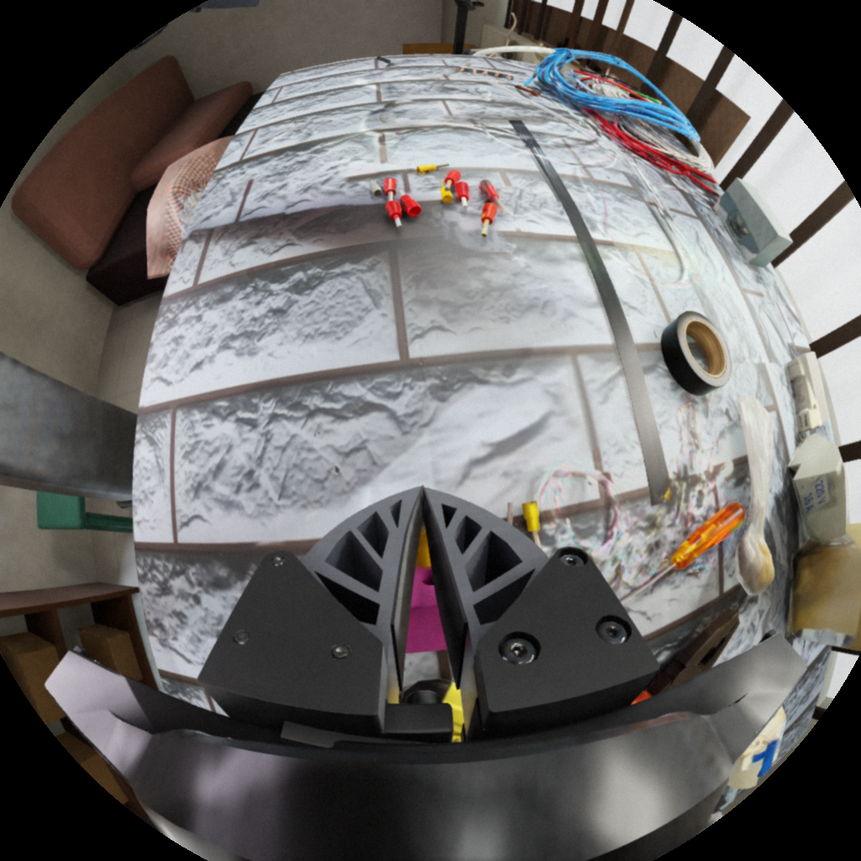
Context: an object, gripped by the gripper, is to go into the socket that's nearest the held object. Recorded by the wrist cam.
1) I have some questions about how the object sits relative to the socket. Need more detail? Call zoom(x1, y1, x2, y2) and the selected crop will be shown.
zoom(370, 500, 480, 610)
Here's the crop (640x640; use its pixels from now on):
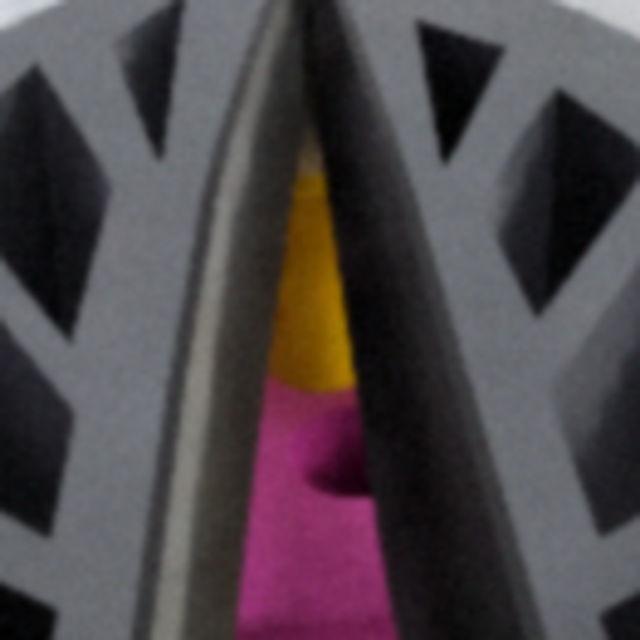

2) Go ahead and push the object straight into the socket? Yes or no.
No. Move the object 0.21 cm right and 0.88 cm closer to the camera. Then push it straight in.
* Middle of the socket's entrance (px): (357, 450)
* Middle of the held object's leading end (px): (321, 357)
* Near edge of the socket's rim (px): (360, 498)
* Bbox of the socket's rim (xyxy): [287, 405, 428, 497]
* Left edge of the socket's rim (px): (287, 453)
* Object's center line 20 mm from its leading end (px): (306, 108)
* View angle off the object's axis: 51°
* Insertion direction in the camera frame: [0.03, 0.96, 0.29]
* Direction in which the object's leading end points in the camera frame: [0.04, 0.96, 0.29]
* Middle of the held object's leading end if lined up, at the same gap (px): (357, 441)
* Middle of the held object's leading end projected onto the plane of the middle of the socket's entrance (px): (321, 365)
